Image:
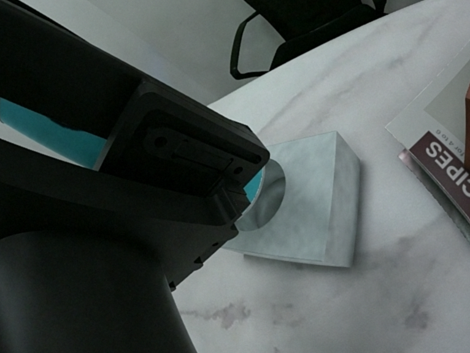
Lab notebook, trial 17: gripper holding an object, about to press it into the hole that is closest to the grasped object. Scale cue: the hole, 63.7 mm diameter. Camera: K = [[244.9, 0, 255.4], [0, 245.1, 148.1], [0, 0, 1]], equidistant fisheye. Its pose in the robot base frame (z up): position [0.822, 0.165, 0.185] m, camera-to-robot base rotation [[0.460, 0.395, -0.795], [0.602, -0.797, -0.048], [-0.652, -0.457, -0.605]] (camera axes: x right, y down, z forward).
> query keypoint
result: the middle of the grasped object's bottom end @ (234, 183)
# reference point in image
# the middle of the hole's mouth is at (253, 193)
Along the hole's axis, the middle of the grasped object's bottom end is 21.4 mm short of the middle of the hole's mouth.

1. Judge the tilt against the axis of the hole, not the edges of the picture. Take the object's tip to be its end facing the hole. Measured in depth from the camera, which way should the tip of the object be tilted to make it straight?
Away from the camera
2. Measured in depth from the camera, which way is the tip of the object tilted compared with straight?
Toward the camera
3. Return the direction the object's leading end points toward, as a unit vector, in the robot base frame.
[0.02, 0.05, -1.00]
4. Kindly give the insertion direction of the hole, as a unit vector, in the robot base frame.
[0.00, 0.00, -1.00]
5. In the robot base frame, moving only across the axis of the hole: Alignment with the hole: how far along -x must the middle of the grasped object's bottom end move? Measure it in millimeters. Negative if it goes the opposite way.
-0.7
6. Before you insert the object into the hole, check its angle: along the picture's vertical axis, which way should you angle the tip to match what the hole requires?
Down
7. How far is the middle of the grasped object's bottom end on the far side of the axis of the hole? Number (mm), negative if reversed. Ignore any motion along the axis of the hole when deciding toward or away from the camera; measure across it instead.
0.7
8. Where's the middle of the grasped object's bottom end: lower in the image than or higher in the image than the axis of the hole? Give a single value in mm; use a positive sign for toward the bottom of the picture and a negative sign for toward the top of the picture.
0.0
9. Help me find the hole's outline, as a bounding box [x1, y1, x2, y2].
[226, 158, 285, 231]
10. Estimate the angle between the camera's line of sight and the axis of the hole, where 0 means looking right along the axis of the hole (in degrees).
47.9
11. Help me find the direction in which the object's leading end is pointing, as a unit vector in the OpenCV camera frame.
[0.69, 0.43, 0.58]
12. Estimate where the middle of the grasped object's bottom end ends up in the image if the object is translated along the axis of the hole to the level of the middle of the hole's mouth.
(252, 192)
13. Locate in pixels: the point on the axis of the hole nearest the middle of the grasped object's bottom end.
(234, 183)
